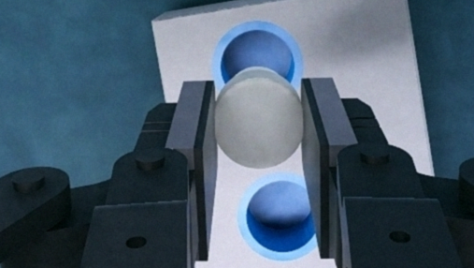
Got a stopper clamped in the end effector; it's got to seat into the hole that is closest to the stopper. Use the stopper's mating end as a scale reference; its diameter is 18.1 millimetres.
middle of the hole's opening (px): (257, 66)
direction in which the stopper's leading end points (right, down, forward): [0.02, -0.06, 1.00]
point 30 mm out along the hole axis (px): (258, 84)
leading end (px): (257, 97)
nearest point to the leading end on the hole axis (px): (258, 84)
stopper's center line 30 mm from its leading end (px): (258, 124)
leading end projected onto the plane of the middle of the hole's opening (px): (256, 77)
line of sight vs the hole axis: 9.1 degrees
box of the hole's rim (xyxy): [220, 30, 294, 103]
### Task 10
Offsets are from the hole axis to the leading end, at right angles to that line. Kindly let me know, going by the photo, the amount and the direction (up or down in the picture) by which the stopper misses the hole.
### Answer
Down, 3.3 mm
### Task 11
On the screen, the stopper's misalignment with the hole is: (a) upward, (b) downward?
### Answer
(b) downward
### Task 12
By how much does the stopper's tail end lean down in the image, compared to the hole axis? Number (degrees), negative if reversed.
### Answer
-0.3
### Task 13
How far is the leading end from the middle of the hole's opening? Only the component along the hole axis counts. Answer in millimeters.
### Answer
Hard to tell from nearly end-on: probably 18 to 41 mm. A look from the side would help.
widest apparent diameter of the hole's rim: 74 px
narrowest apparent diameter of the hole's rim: 73 px
